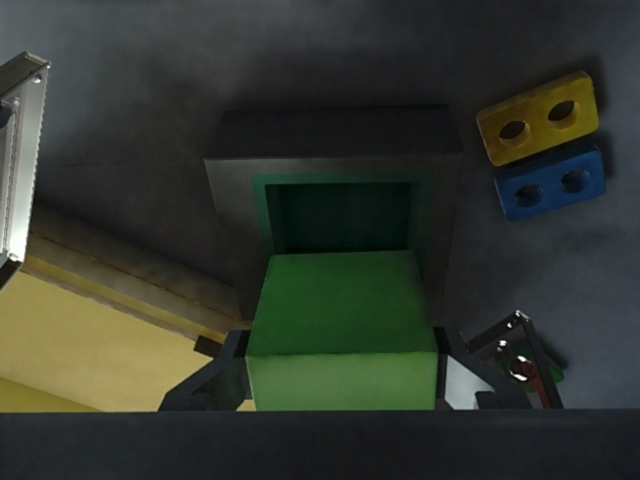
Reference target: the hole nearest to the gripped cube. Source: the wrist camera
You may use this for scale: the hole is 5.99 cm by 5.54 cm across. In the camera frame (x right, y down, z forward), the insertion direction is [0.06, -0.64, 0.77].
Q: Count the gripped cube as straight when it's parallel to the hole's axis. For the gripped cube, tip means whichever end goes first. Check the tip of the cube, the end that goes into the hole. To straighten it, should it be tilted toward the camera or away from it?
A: Toward the camera
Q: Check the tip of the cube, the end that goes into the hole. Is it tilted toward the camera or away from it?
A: Away from it
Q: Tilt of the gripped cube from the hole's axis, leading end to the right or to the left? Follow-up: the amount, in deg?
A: 1 deg left
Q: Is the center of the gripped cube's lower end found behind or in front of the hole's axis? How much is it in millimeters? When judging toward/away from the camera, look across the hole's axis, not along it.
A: 29.1 mm behind
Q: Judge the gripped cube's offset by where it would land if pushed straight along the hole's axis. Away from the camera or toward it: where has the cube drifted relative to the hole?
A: Away from it
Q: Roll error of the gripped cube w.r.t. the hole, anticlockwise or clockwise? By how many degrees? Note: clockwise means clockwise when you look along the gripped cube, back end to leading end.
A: 1 deg anticlockwise
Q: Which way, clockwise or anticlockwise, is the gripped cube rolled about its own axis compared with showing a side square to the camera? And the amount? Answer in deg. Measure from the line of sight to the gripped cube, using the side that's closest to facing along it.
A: 2 deg anticlockwise
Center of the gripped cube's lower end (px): [344, 305]
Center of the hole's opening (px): [343, 238]
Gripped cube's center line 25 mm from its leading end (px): [344, 343]
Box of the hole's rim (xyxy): [264, 181, 421, 286]
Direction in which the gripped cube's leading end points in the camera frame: [0.04, -0.48, 0.88]
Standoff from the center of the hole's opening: 10.6 mm
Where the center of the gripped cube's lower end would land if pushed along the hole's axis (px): [344, 288]
